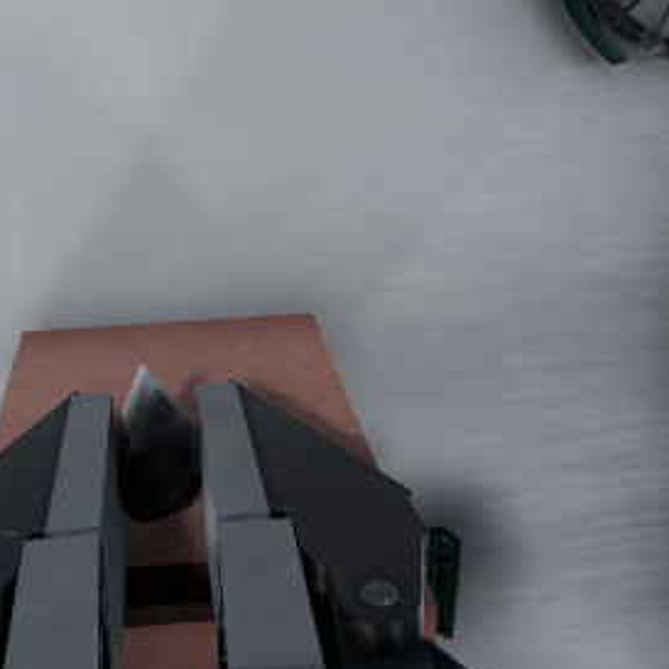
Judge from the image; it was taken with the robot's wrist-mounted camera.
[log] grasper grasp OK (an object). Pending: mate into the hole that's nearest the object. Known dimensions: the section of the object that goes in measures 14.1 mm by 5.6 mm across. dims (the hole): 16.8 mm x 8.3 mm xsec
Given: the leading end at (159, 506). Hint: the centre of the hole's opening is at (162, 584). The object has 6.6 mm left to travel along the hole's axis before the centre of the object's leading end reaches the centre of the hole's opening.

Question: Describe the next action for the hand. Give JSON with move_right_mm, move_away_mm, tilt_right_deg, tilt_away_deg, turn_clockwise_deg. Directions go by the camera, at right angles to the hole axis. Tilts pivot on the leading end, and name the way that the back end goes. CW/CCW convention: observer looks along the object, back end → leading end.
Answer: {"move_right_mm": -0.3, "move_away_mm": -9.2, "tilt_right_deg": -1, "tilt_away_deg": 5, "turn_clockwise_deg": 18}
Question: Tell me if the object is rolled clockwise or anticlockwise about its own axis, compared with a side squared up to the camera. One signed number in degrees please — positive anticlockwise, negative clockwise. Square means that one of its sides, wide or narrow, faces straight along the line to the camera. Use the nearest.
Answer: 17
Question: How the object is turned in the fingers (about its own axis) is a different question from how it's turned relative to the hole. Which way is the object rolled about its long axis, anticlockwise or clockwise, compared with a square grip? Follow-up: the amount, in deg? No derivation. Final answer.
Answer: Anticlockwise, 17°
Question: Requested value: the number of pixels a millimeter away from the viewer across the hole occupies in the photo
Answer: 4.9
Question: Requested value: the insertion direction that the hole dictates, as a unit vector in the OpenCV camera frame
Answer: [0.05, 0.95, 0.31]
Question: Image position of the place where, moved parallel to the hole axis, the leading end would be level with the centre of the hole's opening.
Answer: (161, 541)
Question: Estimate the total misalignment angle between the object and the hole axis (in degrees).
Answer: 5°
